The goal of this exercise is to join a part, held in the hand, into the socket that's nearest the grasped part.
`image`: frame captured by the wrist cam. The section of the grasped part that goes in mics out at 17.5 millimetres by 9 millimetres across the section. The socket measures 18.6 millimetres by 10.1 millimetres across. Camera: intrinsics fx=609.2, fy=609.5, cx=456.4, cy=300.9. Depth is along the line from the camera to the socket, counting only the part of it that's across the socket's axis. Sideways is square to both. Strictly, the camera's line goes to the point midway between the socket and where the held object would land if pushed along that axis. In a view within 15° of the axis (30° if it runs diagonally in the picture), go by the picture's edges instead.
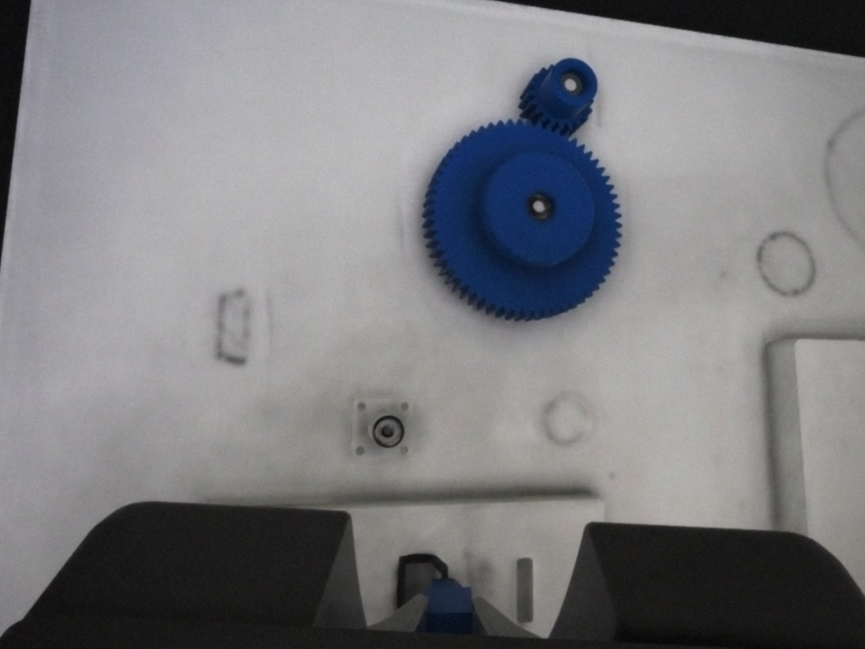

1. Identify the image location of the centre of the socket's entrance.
(423, 598)
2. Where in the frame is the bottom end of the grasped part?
(448, 612)
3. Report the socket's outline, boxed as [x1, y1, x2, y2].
[404, 562, 441, 636]
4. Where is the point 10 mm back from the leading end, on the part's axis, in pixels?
(448, 629)
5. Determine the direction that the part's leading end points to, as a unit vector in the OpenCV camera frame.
[0.00, 0.07, 1.00]
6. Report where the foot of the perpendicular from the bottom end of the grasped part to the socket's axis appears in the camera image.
(425, 601)
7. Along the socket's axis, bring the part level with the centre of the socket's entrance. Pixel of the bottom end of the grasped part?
(447, 608)
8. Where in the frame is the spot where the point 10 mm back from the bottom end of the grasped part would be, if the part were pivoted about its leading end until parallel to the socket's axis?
(457, 626)
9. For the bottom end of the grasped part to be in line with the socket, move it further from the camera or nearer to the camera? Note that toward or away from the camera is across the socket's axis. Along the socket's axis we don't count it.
nearer
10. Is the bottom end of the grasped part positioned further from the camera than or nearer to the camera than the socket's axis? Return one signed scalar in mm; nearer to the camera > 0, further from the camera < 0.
-5.9
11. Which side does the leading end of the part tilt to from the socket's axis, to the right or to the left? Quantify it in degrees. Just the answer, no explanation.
right, 13 deg
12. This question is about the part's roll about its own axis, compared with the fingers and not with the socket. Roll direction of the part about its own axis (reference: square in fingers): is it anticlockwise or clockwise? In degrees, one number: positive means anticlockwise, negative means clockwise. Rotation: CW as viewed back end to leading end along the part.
3
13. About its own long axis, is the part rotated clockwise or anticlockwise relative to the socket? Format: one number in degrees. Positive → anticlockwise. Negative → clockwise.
1
